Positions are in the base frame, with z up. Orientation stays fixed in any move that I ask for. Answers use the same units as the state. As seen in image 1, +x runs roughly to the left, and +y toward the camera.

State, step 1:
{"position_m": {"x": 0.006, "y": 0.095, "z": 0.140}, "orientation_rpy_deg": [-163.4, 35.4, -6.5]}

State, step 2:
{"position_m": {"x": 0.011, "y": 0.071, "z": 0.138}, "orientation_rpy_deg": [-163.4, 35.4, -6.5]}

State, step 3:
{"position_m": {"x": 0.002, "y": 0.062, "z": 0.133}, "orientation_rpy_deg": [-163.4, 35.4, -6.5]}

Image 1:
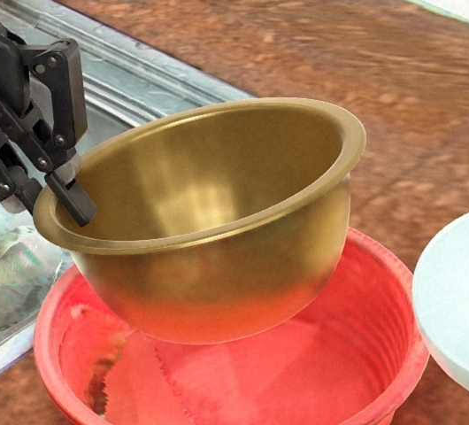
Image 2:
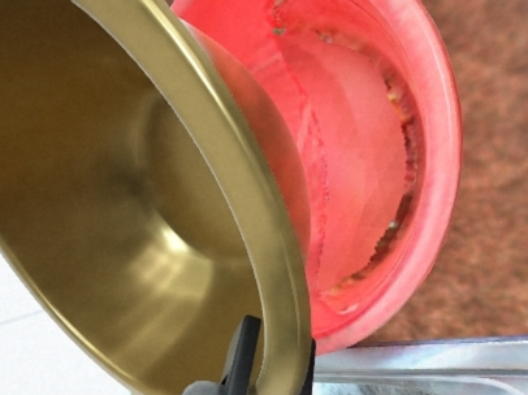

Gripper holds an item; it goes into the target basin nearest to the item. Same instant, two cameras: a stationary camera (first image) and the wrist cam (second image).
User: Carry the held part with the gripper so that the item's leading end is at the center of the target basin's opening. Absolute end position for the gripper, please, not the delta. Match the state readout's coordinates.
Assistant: {"x": 0.003, "y": 0.061, "z": 0.115}

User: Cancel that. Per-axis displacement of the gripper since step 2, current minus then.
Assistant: {"x": -0.009, "y": -0.009, "z": -0.005}

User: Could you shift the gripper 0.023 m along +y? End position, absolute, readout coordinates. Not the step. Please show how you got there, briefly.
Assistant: Now at {"x": 0.002, "y": 0.062, "z": 0.133}
Move by {"x": 0.000, "y": 0.023, "z": 0.000}
x: 0.002 + 0.000 = 0.002
y: 0.062 + 0.023 = 0.085
z: 0.133 + 0.000 = 0.133
Answer: {"x": 0.002, "y": 0.085, "z": 0.133}
